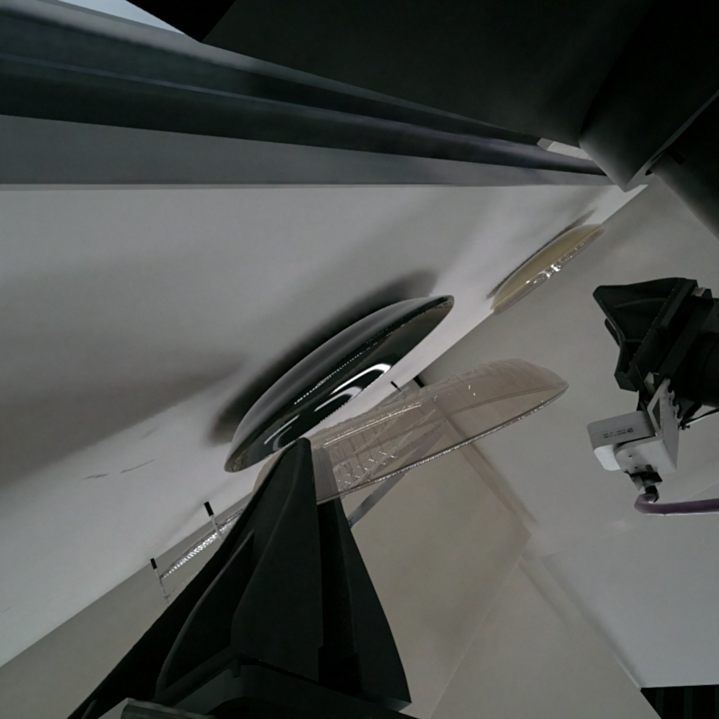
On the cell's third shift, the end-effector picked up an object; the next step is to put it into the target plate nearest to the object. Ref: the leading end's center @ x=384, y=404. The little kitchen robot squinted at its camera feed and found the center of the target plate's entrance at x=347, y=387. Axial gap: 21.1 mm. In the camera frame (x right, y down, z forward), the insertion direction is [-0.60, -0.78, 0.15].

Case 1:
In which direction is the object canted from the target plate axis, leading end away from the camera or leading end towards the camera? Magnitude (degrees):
Towards, 1 degree
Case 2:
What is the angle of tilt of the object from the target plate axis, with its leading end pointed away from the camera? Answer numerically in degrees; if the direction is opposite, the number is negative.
-1
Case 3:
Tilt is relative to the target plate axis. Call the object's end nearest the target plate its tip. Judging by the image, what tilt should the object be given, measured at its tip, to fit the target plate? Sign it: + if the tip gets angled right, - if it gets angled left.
-15°
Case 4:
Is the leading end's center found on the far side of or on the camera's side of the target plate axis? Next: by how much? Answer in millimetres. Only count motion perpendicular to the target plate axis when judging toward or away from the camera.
Can't tell exactly from this view: probably between 33.0 mm to the camera's side and 12.0 mm to the camera's side. I'd look again from closer, or from another side.
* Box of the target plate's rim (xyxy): [233, 302, 451, 468]
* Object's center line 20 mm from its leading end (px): x=400, y=442
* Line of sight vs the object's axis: 89 degrees
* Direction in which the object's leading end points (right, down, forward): [-0.38, -0.91, 0.14]
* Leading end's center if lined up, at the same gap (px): x=369, y=417
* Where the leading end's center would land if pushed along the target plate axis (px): x=358, y=371
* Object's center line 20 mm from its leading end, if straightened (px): x=409, y=437
